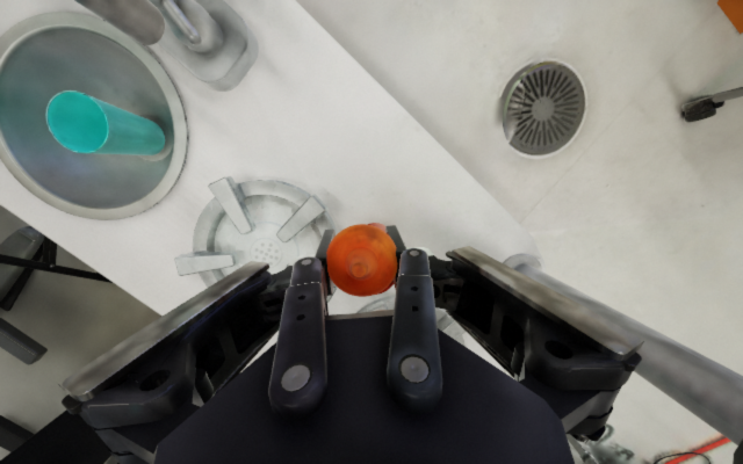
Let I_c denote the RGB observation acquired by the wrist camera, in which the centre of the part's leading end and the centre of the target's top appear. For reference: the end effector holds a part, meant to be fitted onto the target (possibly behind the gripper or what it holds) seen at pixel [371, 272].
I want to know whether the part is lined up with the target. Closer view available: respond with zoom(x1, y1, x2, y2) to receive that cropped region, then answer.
zoom(280, 140, 450, 310)
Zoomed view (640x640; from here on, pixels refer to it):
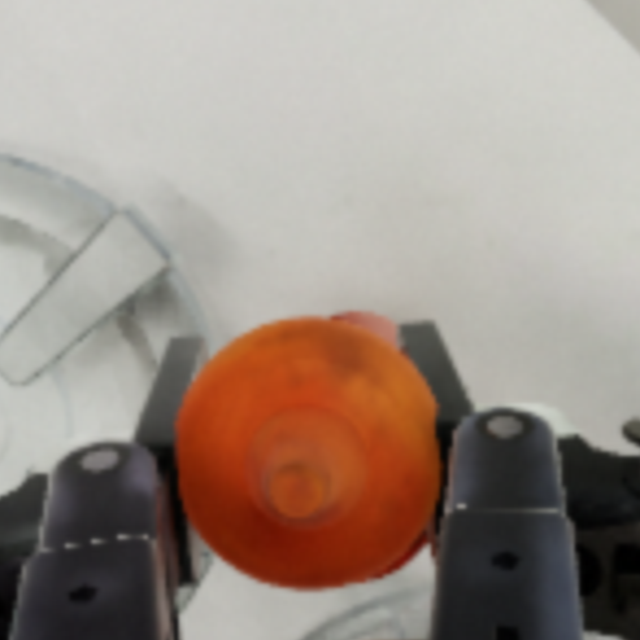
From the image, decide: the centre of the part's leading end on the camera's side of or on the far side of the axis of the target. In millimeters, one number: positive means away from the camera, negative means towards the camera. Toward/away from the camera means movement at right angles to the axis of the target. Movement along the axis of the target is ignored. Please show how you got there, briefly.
Leading end at [309, 452], target at [343, 499]
Gap along the axis ≈ 26.9 mm
Pushed straight on, it lands at [310, 401]
Its miss has a component of 99.2 px towards the camera
Scale that way ≈ 6.02 px/mm
Offset = 99.2 / 6.02 = 16.5 mm
So: -16.5
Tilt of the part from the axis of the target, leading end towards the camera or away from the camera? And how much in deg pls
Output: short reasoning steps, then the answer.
If it were straight, the part would be seen about 17° from end-on
It's seen about 7° from end-on
Its rear end leans 17 - 7 = 10° towards the camera, so its leading end points away from the camera
So: Away, 10 degrees
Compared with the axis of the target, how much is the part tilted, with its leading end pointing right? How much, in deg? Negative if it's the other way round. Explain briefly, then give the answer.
Leading end at [309, 452]
20 mm back along its center line: [309, 477]
If it were straight, that would be at [308, 508]
The difference has a component of 2.9 px right
At about 9.19 px/mm, that's 2.9 / 9.19 = 0.3 mm
Its rear end leans asin(0.3 / 20) = 1° that way, so its leading end points left
So: -1
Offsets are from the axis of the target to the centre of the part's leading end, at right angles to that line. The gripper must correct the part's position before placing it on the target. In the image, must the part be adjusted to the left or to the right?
To the right
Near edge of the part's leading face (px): [303, 316]
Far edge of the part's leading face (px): [315, 588]
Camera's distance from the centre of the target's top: 15.2 cm
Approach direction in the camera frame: [-0.03, -0.19, 0.98]
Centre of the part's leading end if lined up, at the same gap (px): [349, 570]
